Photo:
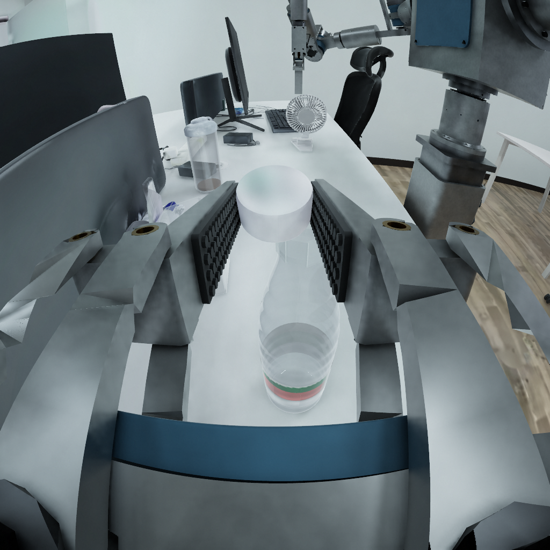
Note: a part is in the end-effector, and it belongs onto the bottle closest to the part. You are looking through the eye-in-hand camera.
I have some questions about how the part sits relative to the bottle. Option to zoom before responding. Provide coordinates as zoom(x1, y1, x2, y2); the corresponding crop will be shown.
zoom(170, 120, 350, 300)
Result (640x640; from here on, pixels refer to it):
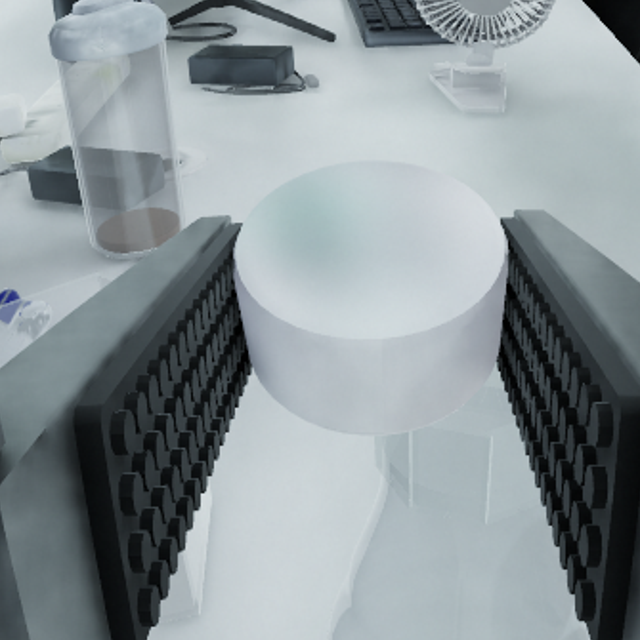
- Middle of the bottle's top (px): (473, 375)
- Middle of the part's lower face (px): (374, 342)
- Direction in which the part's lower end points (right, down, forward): [0.03, 0.50, 0.87]
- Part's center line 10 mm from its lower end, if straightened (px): (372, 277)
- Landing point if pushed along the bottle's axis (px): (375, 378)

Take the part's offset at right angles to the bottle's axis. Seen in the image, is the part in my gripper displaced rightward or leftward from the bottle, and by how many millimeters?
Leftward, 13.5 mm

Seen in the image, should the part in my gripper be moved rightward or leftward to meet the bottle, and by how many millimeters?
Rightward, 13.5 mm

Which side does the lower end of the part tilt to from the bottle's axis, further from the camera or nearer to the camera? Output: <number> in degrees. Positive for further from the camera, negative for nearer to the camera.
16

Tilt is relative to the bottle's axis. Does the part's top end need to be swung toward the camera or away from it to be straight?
The top end needs to be swung away from the camera.

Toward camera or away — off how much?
1.0 mm toward the camera.

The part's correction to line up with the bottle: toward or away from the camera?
Away

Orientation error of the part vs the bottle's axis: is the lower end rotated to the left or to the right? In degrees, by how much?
1° left
